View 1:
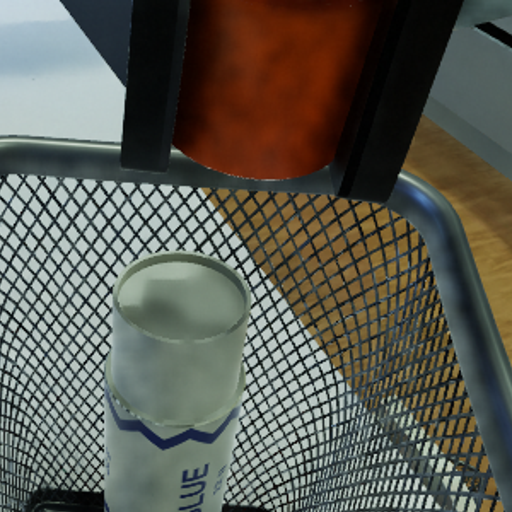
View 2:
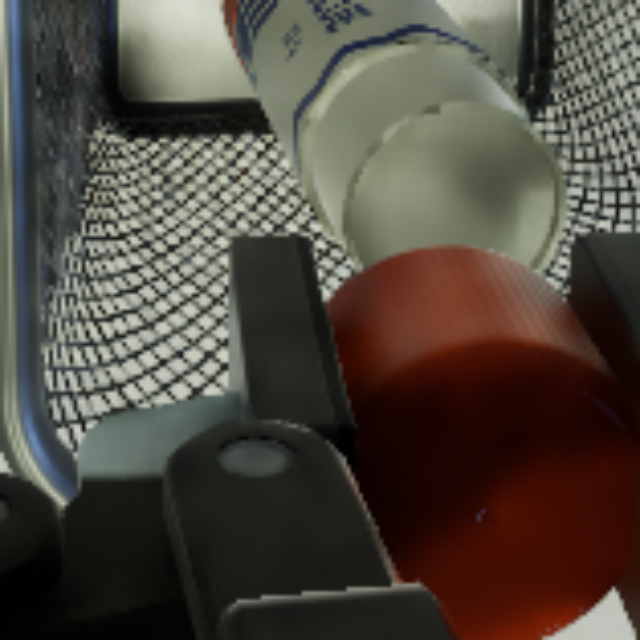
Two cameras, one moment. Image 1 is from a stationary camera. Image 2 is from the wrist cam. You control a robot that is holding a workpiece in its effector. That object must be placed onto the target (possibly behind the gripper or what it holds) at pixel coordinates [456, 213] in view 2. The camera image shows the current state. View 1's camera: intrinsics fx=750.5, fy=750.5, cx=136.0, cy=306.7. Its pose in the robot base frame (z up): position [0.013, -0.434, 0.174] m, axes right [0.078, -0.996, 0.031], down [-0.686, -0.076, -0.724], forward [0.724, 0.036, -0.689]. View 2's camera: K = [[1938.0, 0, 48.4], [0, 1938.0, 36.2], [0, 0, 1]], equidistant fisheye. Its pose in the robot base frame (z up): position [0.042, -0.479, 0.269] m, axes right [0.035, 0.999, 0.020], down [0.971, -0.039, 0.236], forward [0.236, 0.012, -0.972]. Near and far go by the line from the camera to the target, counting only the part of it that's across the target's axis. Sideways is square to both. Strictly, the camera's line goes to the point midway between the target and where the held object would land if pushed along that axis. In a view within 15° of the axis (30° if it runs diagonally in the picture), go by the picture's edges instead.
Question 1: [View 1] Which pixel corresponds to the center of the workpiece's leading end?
(250, 125)
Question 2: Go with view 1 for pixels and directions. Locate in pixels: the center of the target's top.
(182, 293)
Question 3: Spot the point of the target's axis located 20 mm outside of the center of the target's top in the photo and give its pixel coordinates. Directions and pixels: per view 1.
(191, 195)
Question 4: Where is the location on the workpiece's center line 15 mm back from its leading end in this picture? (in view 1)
(270, 28)
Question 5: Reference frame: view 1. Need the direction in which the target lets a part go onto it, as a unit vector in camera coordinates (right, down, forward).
[-0.03, 0.72, 0.69]
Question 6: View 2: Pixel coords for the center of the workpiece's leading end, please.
(439, 391)
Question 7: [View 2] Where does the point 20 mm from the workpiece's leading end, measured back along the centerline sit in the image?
(480, 485)
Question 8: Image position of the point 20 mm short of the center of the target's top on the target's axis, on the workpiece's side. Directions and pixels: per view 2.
(504, 284)
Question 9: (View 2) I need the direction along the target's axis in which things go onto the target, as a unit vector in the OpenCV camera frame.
[-0.02, -0.24, 0.97]
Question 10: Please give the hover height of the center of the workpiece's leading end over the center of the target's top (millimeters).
29 mm
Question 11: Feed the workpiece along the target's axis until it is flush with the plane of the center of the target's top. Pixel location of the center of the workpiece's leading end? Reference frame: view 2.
(380, 275)
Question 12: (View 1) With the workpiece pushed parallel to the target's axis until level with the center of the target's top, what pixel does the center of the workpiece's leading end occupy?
(227, 273)
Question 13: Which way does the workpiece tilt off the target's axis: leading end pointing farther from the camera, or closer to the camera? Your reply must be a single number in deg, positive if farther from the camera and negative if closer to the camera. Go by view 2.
4
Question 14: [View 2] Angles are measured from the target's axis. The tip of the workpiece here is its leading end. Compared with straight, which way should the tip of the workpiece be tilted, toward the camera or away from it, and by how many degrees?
Toward the camera, 4°
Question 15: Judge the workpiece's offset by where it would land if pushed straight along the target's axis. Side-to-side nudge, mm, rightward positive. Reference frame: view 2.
10 mm
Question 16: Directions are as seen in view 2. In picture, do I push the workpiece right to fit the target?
Yes
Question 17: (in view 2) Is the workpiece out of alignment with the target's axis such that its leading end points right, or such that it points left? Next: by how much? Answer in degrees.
Right, 1 degree
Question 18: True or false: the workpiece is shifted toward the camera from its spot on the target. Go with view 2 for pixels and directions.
False
